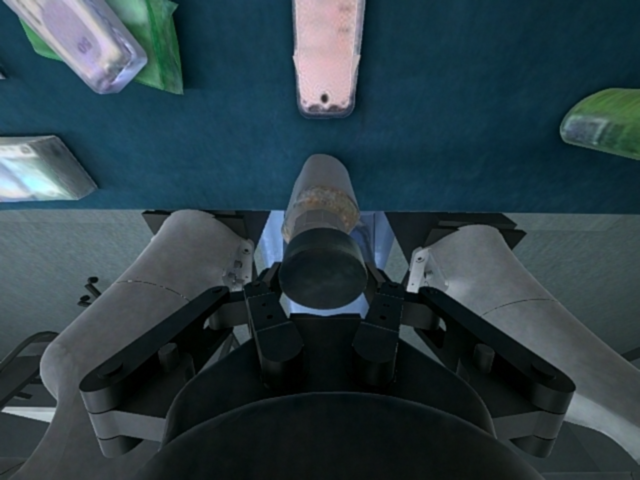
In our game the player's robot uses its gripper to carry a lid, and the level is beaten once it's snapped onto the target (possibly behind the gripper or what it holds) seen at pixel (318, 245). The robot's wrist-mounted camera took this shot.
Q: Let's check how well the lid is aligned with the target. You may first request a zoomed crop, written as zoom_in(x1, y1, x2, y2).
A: zoom_in(270, 180, 400, 310)
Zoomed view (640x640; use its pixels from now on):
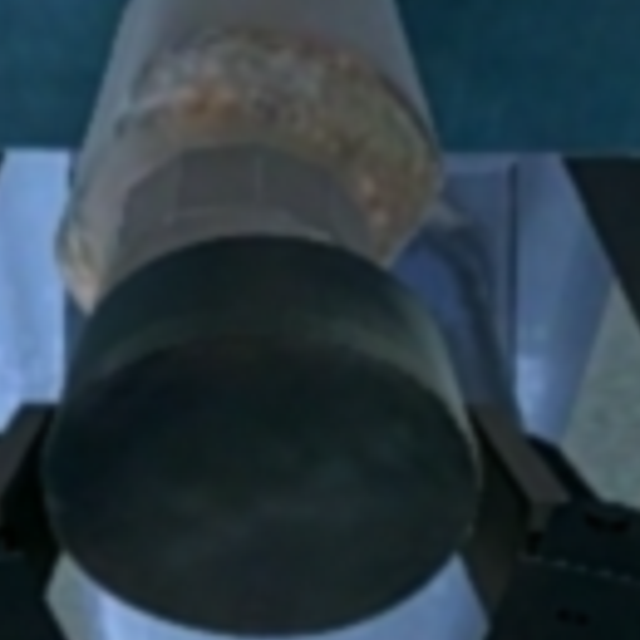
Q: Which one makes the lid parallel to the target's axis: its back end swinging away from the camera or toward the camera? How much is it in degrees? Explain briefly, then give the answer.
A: Leading end at (260, 395)
20 mm back along its center line: (261, 486)
If it were straight, that would be at (260, 493)
The difference has a component of 7.0 px toward the camera
At about 4.53 px/mm, that's 7.0 / 4.53 = 1.5 mm
Its back end leans asin(1.5 / 20) = 4° that way, so its leading end points away from the camera
Final answer: Away, 4°
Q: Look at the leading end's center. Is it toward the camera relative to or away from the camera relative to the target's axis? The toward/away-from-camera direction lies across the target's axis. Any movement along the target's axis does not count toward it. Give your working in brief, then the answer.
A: Leading end at (260, 395), target at (238, 321)
Gap along the axis ≈ 30.0 mm
Pushed straight on, it lands at (260, 280)
Its miss has a component of 41.9 px toward the camera
Scale that way ≈ 4.12 px/mm
Offset = 41.9 / 4.12 = 10.2 mm
Final answer: Toward
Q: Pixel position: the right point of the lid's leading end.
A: (450, 397)
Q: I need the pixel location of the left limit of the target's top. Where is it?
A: (95, 319)
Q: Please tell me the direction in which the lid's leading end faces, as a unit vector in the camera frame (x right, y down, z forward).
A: [0.01, -0.57, 0.82]
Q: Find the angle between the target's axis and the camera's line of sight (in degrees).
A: 40°
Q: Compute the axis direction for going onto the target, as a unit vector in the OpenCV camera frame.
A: [0.01, -0.63, 0.78]
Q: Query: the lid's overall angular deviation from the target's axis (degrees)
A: 4°
